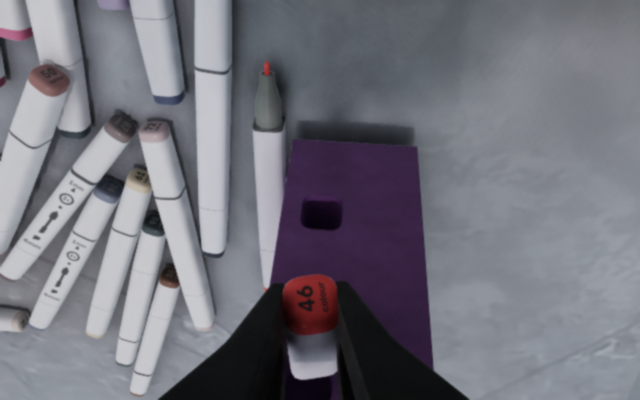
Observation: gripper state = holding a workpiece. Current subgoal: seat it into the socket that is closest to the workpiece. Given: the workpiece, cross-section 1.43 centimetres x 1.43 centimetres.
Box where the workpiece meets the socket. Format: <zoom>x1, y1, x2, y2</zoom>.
<zoom>220, 230, 390, 400</zoom>
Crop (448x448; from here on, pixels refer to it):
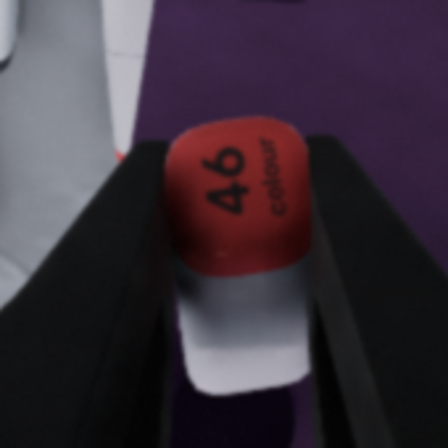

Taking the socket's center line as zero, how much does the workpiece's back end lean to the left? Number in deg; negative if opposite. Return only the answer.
1

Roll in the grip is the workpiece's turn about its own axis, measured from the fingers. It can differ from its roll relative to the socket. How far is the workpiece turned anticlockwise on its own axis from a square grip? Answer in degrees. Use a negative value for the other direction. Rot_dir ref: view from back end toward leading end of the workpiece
7

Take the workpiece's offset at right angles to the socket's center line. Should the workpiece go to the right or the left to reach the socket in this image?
The left

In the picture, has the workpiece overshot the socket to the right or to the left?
It has overshot to the right.

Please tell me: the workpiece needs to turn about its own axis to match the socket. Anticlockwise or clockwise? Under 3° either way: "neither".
Clockwise

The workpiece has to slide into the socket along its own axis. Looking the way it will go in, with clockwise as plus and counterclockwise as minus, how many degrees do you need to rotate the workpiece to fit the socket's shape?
+13°

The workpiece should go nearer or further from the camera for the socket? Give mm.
Nearer, 3 mm.

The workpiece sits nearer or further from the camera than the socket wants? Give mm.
Further, 3 mm.
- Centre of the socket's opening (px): (228,387)
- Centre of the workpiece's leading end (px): (245,324)
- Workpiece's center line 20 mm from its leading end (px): (242,256)
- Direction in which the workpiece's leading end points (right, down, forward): [0.00, 0.60, 0.80]
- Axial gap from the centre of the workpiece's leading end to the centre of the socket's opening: 14 mm
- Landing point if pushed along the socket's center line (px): (246,364)
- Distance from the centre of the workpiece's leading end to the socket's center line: 3 mm
